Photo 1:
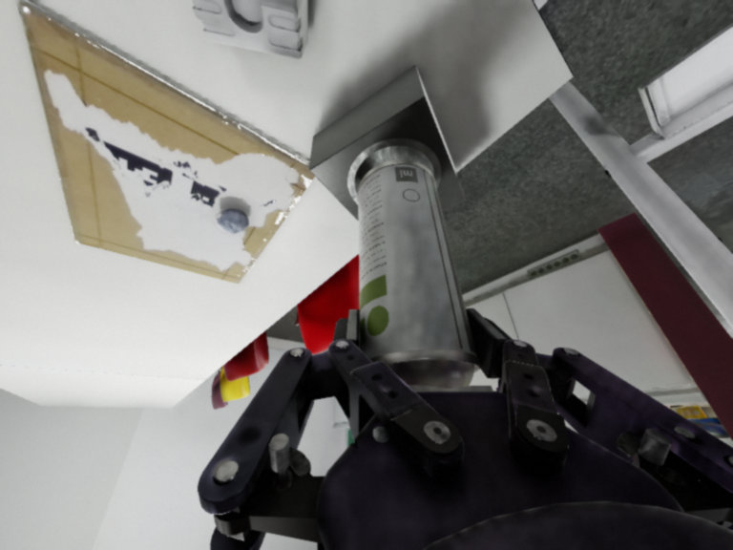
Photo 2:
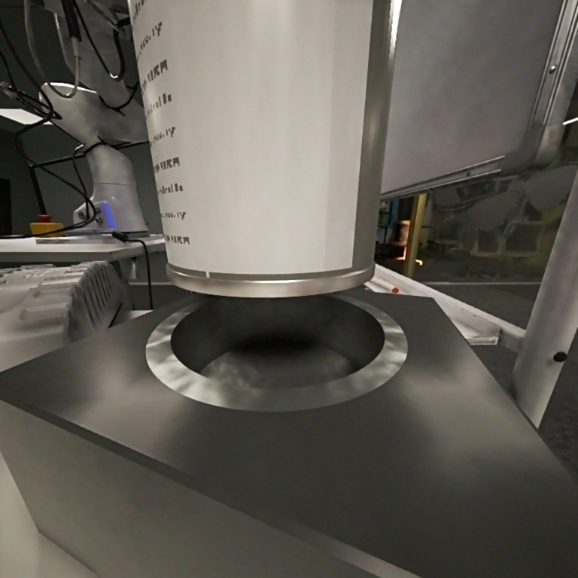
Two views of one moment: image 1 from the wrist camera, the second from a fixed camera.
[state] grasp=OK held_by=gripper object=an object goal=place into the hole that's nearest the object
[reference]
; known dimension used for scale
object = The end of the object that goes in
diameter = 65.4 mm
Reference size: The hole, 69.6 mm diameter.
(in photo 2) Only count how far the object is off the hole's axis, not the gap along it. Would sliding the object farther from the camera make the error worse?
Yes
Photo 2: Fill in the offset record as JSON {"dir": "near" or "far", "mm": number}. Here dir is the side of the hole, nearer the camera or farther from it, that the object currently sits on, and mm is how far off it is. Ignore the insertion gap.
{"dir": "far", "mm": 2.9}
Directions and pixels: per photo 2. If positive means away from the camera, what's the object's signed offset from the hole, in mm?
+2.9 mm
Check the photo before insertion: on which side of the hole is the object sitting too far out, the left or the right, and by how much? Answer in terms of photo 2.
The left, 1.8 mm
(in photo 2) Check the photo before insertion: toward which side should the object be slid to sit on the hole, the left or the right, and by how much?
The right, 1.8 mm
